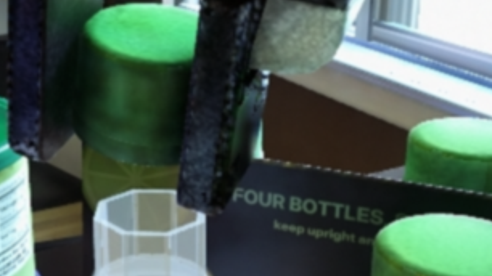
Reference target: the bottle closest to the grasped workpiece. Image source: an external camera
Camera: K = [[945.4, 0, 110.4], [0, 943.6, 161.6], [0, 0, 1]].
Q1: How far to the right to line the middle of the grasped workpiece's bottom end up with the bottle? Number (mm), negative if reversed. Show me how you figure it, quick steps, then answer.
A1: Leading end at (147, 125), bottle at (150, 211)
Gap along the axis ≈ 16.1 mm
Pushed straight on, it lands at (148, 211)
Its miss has a component of 1.9 px to the left
Scale that way ≈ 5.66 px/mm
Offset = 1.9 / 5.66 = 0.3 mm
=> +0.3
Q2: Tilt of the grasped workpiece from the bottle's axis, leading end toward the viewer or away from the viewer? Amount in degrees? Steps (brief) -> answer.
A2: If it were straight, the grasped workpiece would be seen about 71° from end-on
It's seen about 60° from end-on
Its tail end leans 71 - 60 = 11° toward the viewer, so its leading end points away from the viewer
=> Away, 11°
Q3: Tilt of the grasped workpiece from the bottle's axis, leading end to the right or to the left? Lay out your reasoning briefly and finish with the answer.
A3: Leading end at (147, 125)
10 mm back along its center line: (152, 73)
If it were straight, that would be at (146, 69)
The difference has a component of 6.7 px to the right
At about 6.04 px/mm, that's 6.7 / 6.04 = 1.1 mm
Its tail end leans asin(1.1 / 10) = 6° that way, so its leading end points to the left
=> Left
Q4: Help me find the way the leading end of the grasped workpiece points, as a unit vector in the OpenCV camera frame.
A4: [-0.07, 0.84, 0.54]
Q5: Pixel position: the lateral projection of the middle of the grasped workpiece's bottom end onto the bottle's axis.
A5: (148, 125)
